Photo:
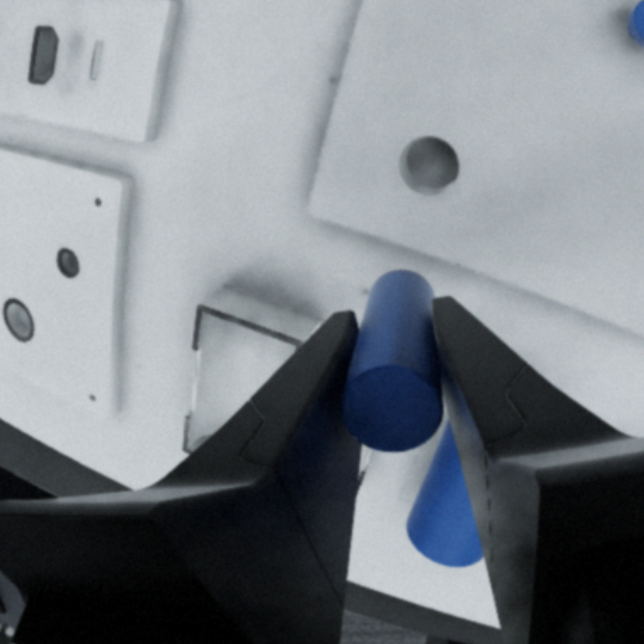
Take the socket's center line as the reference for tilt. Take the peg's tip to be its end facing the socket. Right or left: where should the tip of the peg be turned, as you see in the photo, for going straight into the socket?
right
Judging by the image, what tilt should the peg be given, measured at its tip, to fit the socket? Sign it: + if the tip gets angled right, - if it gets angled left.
9°
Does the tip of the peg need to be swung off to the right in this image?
Yes.
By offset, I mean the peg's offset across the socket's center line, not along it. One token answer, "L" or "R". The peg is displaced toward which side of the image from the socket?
L
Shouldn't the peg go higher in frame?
Yes
